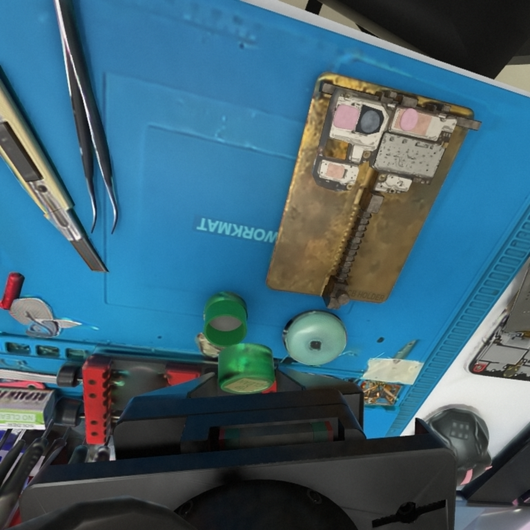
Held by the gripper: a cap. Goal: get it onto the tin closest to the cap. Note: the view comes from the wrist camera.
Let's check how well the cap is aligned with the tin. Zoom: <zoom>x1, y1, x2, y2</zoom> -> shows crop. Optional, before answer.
<zoom>170, 270, 320, 420</zoom>
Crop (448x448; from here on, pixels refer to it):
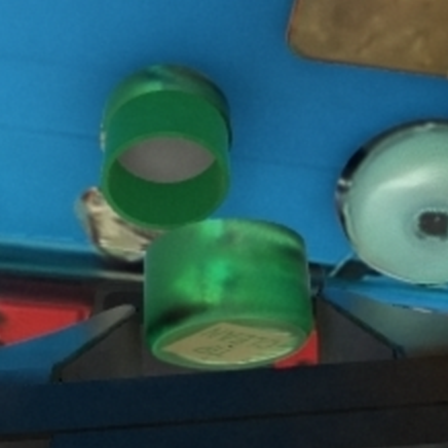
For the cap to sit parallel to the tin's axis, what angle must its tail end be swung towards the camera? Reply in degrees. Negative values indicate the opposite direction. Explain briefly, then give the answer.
Leading end at (226, 253)
10 mm back along its center line: (228, 306)
If it were straight, that would be at (228, 295)
The difference has a component of 14.3 px further from the camera
At about 3.96 px/mm, that's 14.3 / 3.96 = 3.6 mm
Its tail end leans asin(3.6 / 10) = 21° that way, so its leading end points nearer to the camera
So: 21
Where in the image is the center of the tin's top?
(165, 182)
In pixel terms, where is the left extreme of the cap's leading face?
(144, 257)
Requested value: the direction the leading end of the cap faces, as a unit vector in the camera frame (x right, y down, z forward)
[-0.08, -0.78, 0.62]
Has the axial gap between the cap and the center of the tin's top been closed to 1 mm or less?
no
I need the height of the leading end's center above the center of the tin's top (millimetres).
20.9 mm
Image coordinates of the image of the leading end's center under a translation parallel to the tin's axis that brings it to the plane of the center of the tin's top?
(222, 178)
